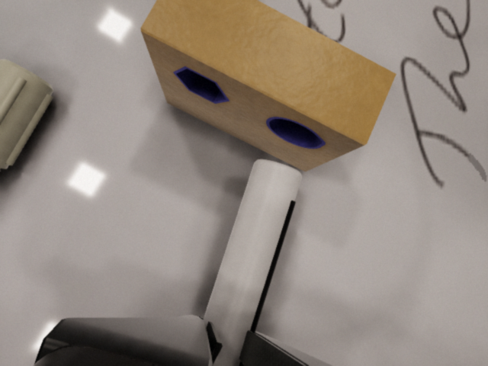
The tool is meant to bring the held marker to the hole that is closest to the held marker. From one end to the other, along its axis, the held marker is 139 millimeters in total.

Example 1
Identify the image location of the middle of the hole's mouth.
(295, 134)
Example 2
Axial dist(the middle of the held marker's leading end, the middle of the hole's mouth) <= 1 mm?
no
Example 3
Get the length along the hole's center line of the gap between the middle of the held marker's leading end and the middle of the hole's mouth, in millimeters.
12
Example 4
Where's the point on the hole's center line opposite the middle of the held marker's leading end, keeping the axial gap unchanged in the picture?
(280, 164)
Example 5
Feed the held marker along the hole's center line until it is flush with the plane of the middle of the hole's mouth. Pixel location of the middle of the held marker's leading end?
(293, 135)
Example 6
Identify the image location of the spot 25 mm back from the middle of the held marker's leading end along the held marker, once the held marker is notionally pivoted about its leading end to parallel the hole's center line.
(248, 232)
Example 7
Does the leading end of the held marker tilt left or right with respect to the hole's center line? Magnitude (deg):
7 deg left
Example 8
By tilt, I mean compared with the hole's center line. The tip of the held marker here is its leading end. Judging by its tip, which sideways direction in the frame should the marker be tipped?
Right
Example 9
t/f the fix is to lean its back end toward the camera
true
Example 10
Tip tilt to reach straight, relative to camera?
6° away from the camera.
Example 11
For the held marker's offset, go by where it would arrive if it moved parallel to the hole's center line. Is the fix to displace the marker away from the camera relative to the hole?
No
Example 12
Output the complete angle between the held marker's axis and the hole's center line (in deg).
9
